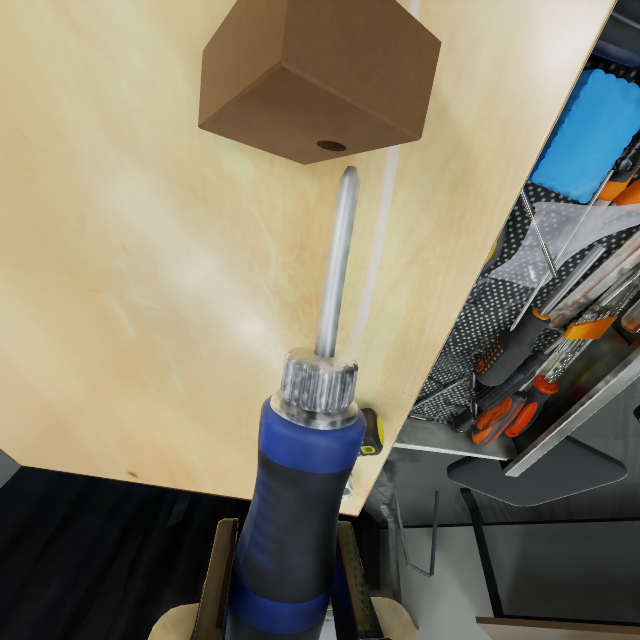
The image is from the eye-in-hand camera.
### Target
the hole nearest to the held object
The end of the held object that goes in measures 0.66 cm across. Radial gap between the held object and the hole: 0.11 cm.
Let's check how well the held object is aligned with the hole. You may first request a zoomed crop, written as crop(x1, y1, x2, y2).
crop(230, 120, 420, 310)
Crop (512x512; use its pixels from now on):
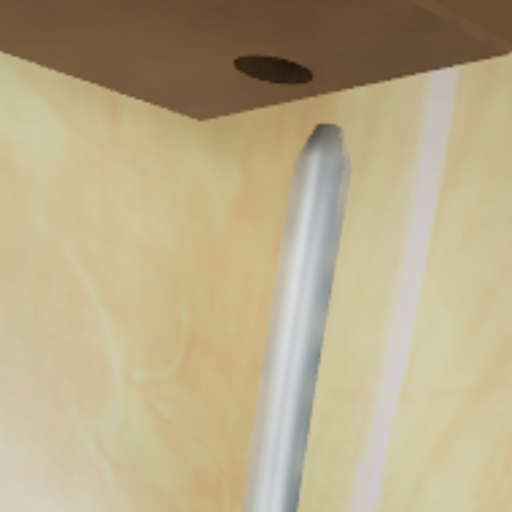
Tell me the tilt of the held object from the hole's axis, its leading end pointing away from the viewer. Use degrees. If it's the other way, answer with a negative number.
5
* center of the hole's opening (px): [273, 70]
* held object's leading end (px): [329, 128]
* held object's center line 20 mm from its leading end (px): [296, 313]
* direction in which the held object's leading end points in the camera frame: [0.17, -0.98, -0.14]
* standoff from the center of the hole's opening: 5 mm
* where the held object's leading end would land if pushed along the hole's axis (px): [337, 81]
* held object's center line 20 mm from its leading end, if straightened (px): [298, 315]
